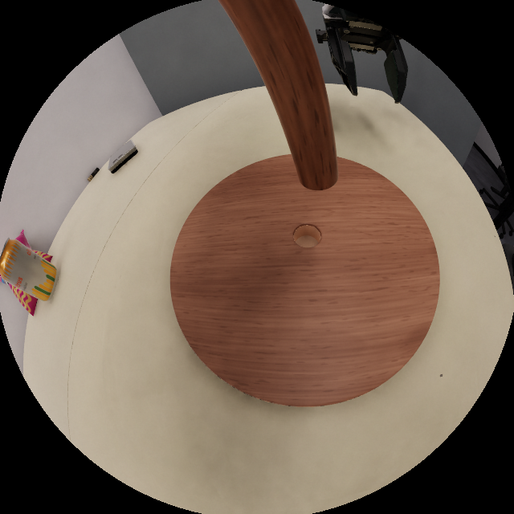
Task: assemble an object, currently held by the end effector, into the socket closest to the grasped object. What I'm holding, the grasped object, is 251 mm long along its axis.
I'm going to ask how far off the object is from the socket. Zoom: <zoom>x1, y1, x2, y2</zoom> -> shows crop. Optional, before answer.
<zoom>200, 60, 410, 270</zoom>
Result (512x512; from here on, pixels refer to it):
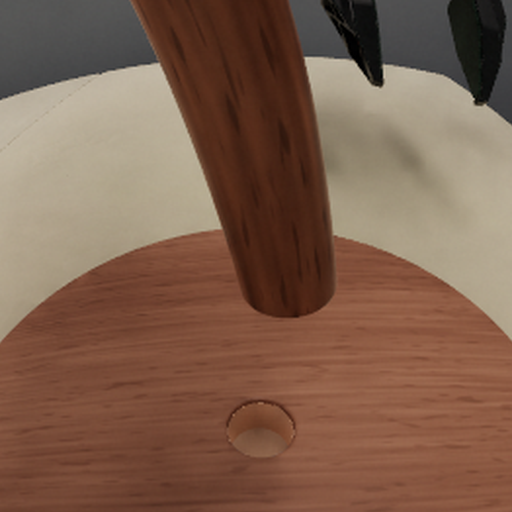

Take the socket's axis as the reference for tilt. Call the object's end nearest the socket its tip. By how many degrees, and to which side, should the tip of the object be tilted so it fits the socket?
8° to the left

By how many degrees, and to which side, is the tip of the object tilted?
8° to the right

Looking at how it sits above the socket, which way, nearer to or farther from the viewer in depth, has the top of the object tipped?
Toward the viewer

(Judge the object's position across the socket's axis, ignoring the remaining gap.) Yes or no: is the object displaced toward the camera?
Yes

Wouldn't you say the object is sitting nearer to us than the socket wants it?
Yes

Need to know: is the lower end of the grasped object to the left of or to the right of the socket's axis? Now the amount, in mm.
right, 4 mm

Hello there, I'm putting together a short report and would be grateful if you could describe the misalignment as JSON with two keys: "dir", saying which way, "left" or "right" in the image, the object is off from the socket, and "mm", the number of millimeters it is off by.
{"dir": "right", "mm": 4}
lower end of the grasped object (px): x=289, y=286
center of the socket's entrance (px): x=260, y=426
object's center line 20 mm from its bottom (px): x=256, y=138
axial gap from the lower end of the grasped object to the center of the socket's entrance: 35 mm
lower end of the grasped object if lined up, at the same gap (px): x=260, y=273
